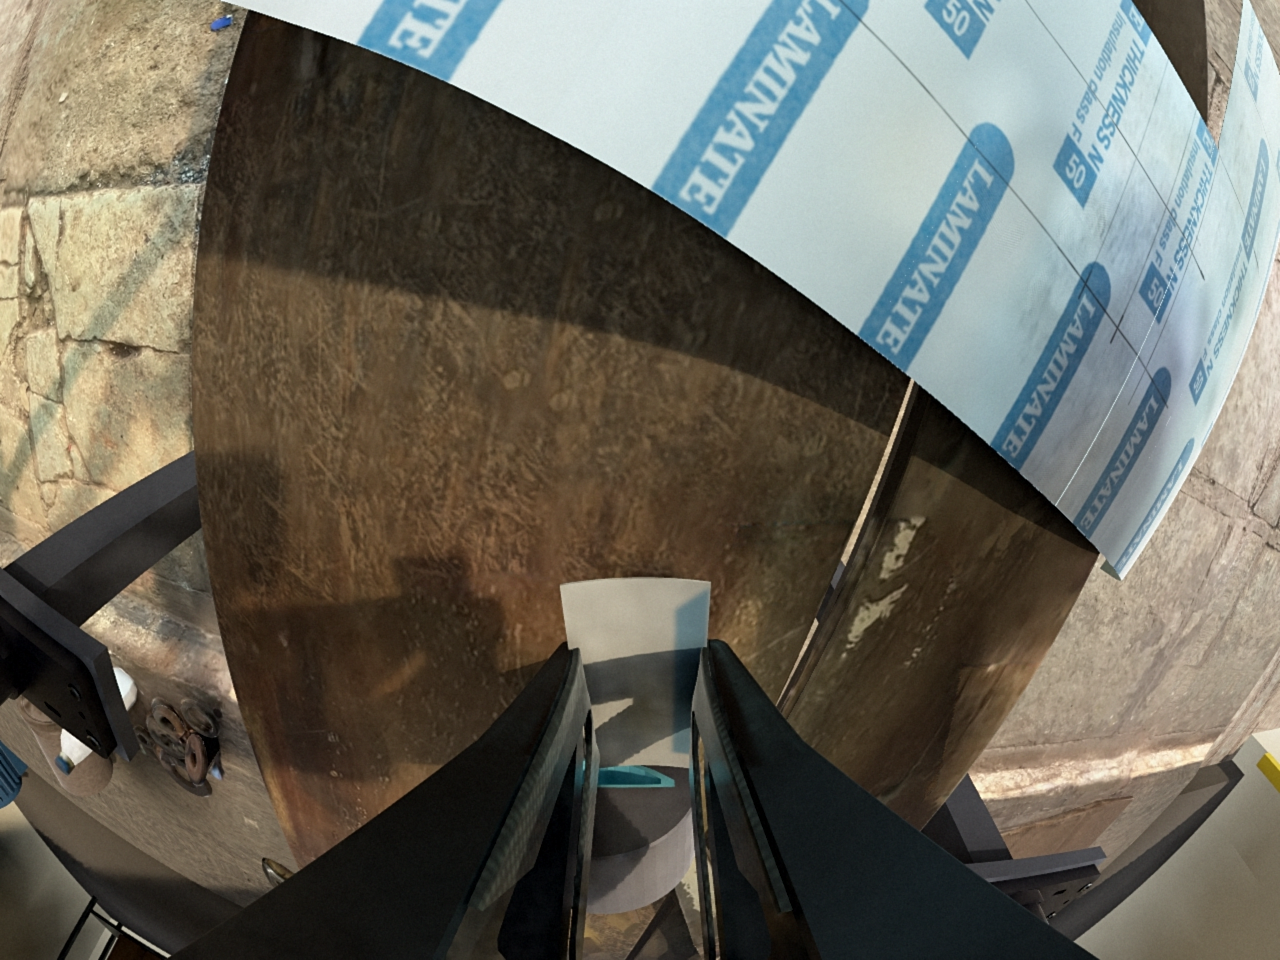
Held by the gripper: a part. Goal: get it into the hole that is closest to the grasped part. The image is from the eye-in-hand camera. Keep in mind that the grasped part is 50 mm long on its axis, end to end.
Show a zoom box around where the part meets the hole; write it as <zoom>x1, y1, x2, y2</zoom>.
<zoom>450, 490, 890, 930</zoom>
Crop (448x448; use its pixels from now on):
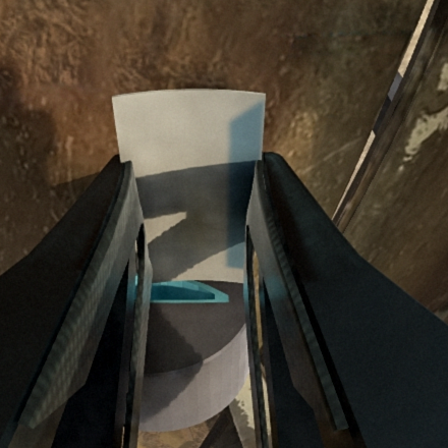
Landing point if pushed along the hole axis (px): (196, 295)
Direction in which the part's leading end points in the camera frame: [0.02, 0.89, 0.46]
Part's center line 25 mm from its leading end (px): (192, 204)

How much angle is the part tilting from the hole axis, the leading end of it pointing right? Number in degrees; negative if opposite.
0.3

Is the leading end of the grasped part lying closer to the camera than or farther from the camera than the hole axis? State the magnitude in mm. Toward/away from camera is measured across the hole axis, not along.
3.4 mm closer

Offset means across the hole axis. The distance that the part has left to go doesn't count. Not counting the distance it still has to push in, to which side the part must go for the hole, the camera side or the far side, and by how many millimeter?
To the far side, 3.4 mm.
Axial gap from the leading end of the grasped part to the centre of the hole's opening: 4.6 mm

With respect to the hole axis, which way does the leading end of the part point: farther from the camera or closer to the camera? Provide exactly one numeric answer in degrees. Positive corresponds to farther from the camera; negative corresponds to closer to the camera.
6.3
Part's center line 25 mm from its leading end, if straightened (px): (192, 193)
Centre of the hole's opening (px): (149, 287)
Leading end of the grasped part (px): (195, 282)
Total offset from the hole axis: 10.3 mm
